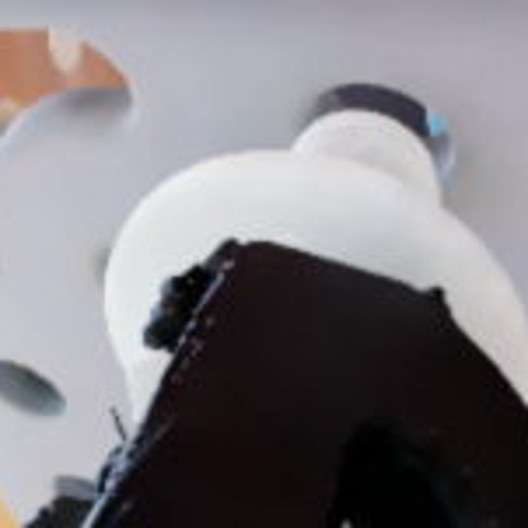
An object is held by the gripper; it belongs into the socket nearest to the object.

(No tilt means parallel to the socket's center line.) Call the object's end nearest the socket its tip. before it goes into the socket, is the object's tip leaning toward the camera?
no
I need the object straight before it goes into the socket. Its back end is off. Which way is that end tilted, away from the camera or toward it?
Toward the camera.
